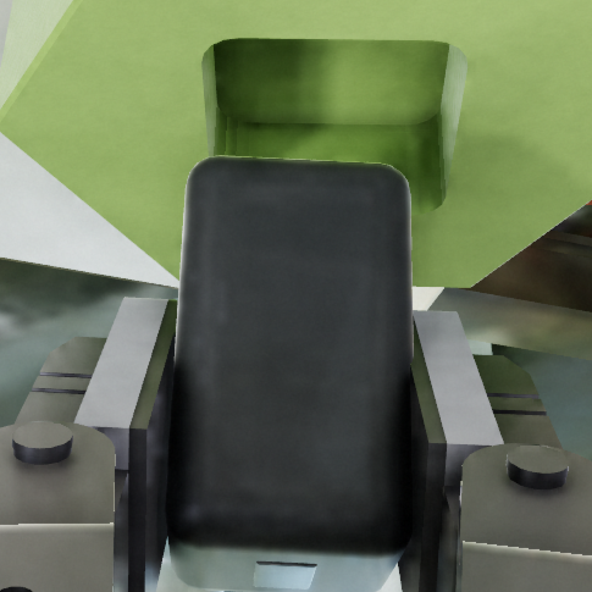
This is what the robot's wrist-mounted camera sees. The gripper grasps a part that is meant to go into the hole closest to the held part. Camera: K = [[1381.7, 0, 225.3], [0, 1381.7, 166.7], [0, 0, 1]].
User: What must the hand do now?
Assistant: Swing the part's rear end 8.5 degrees closer to the camera, pivoting on its leading end. Twist it 2.9 degrees counterclockwise, as seen from its rear end. Shift the part 4.3 mm right. Then slide it straight in.

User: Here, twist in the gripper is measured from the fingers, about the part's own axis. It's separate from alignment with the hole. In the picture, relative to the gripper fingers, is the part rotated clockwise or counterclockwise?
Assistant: It's rotated clockwise.

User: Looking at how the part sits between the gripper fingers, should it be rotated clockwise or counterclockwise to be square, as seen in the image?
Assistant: Counterclockwise

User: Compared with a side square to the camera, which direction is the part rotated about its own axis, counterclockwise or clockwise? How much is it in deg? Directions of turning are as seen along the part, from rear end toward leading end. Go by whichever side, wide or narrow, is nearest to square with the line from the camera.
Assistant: 2.4 degrees clockwise
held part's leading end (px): (293, 205)
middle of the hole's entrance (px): (330, 133)
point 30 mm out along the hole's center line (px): (330, 357)
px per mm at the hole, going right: 8.4
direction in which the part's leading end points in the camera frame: [0.05, -0.89, 0.46]
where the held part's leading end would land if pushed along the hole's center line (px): (294, 133)
